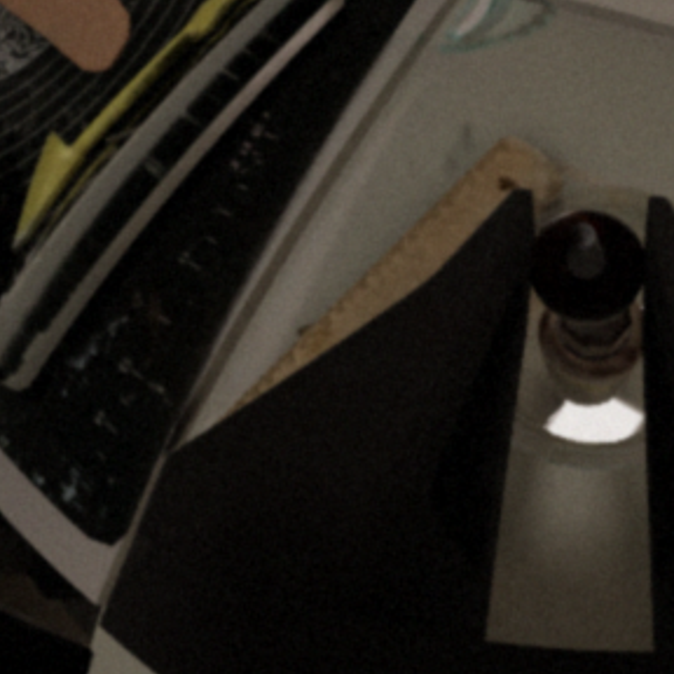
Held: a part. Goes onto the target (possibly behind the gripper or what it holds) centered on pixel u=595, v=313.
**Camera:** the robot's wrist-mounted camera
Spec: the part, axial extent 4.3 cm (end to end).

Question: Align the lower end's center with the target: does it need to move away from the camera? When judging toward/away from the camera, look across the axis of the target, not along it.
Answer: No
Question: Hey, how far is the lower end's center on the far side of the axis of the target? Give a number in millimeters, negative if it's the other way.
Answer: 4.0
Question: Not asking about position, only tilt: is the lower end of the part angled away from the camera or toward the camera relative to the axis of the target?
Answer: Away
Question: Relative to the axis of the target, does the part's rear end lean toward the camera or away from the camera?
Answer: Toward
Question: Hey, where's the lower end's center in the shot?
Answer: (588, 274)
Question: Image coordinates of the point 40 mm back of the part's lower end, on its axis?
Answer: (582, 237)
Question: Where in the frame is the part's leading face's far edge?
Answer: (591, 224)
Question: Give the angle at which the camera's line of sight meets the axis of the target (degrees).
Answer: 15 deg
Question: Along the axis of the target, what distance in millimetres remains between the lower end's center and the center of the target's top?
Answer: Hard to tell from nearly end-on: about 5 to 20 mm. A side view would settle it.
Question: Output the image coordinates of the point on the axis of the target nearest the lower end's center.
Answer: (596, 294)
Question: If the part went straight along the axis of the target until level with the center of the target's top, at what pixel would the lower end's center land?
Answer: (587, 295)
